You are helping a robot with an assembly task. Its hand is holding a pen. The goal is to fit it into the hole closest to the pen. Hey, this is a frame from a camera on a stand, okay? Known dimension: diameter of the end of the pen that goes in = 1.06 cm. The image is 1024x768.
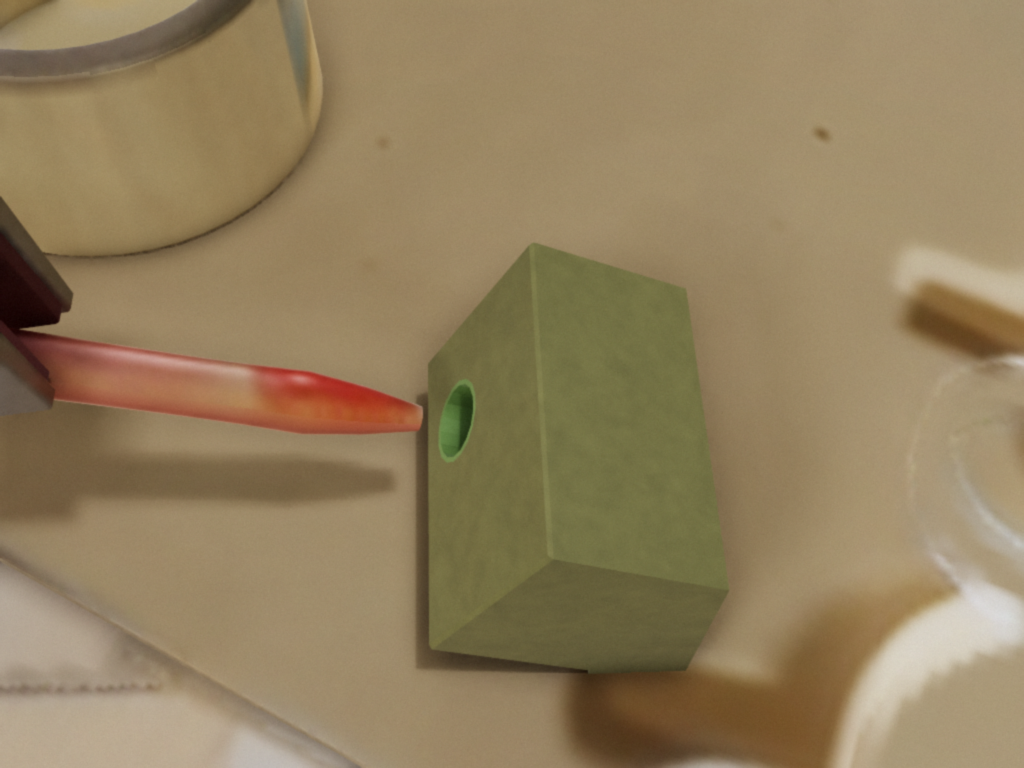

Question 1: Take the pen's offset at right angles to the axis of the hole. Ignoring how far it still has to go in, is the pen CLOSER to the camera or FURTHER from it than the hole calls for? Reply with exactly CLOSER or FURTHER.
CLOSER

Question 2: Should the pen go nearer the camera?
No

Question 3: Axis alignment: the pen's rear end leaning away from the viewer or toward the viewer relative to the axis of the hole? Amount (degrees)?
7 degrees away

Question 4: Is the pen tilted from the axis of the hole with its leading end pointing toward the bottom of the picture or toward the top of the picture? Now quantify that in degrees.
4 degrees up

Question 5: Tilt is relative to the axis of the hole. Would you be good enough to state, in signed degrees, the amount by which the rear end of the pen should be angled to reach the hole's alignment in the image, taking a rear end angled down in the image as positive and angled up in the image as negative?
-4°
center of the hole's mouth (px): [456, 420]
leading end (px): [419, 418]
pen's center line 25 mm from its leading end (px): [273, 398]
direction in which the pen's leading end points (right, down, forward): [0.94, 0.14, 0.31]
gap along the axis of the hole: 8.0 mm
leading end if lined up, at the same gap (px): [415, 411]
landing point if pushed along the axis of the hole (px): [461, 427]
